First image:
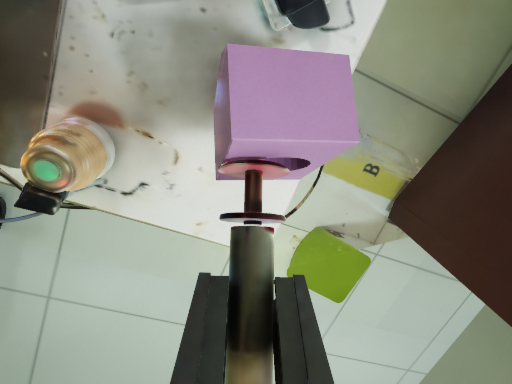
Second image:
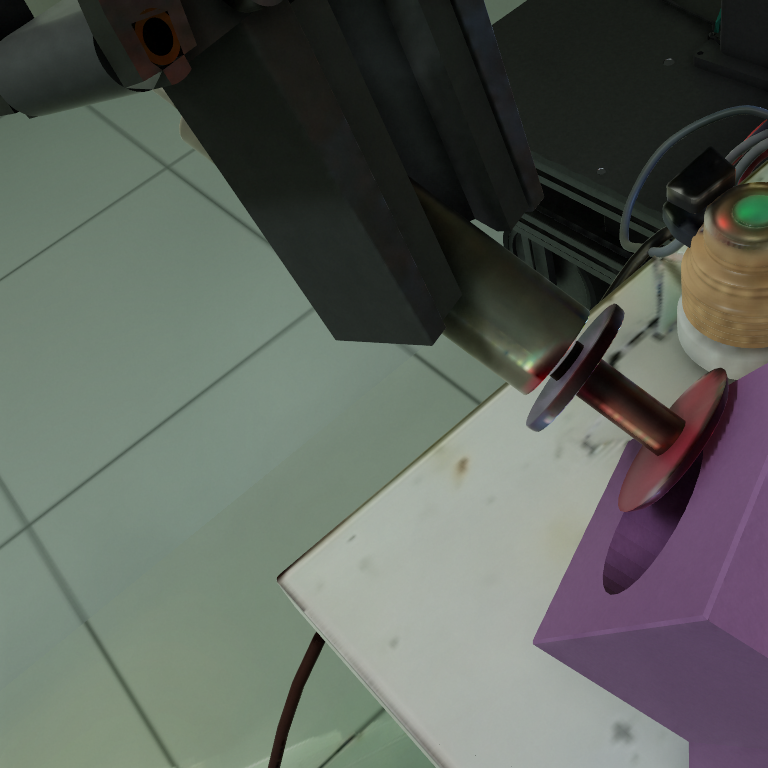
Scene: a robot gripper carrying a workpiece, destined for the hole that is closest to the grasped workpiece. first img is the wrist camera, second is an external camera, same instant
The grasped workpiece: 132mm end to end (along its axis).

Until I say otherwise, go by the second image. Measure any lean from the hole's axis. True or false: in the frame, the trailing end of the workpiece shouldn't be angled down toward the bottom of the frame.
False
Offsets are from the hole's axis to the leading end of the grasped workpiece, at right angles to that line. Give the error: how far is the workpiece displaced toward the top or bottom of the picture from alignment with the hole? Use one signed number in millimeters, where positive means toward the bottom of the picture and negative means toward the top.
-13 mm
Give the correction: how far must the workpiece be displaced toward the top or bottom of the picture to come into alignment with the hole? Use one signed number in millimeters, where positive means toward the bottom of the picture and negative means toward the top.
+13 mm
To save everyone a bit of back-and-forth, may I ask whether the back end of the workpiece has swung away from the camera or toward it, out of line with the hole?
Away
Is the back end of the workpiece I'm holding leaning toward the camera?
No.
